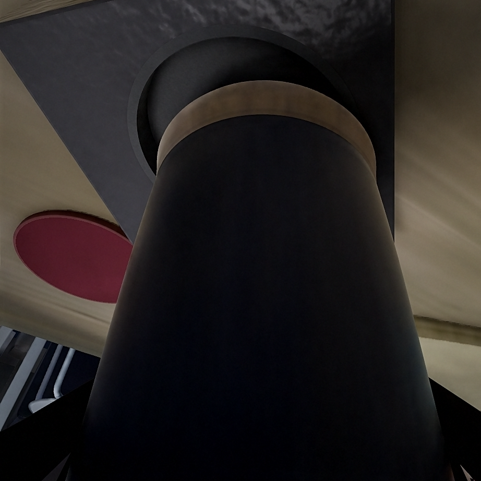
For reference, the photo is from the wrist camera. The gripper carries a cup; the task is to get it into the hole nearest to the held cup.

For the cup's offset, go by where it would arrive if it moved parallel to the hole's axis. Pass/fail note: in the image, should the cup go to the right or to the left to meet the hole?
To the left
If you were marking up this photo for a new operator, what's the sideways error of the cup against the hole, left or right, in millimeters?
Right, 10.5 mm
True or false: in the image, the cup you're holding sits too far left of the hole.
False
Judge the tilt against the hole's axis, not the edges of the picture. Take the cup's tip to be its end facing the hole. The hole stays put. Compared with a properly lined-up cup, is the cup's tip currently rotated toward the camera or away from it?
The tip is rotated 3° toward the camera.
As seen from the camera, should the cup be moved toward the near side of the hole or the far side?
near
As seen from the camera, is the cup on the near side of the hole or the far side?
far
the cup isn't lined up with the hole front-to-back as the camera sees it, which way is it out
back, away from the camera
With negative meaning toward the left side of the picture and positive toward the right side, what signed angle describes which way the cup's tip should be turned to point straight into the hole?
+5°
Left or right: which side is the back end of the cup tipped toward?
Right
